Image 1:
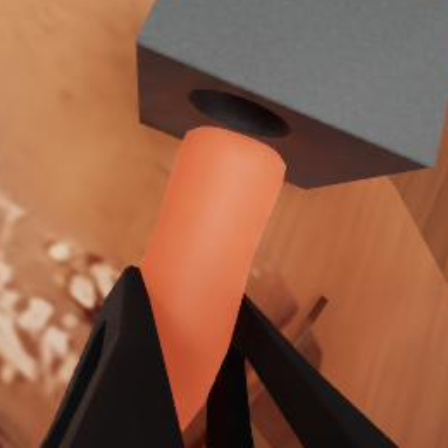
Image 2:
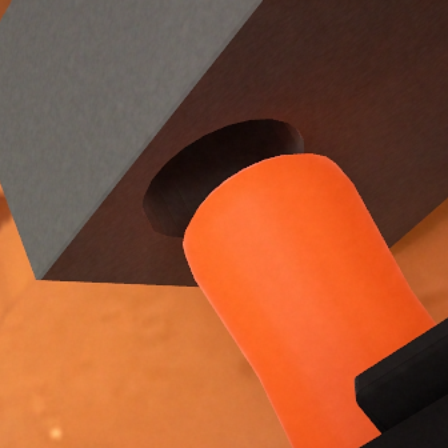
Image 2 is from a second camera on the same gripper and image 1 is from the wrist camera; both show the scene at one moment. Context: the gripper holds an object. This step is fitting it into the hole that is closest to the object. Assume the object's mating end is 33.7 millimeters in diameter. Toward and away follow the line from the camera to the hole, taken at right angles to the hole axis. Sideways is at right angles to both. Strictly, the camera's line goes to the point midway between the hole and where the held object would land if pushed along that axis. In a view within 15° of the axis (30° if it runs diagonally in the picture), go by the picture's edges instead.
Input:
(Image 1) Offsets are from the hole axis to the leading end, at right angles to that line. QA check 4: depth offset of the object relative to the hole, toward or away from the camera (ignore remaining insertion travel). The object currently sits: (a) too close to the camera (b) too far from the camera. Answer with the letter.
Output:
b

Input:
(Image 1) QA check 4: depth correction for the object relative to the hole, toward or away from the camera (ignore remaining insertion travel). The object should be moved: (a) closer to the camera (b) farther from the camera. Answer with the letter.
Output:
a

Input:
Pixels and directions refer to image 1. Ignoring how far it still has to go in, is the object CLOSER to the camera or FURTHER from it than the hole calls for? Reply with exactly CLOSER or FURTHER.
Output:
FURTHER

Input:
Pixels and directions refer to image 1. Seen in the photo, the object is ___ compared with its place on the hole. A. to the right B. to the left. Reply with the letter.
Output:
A
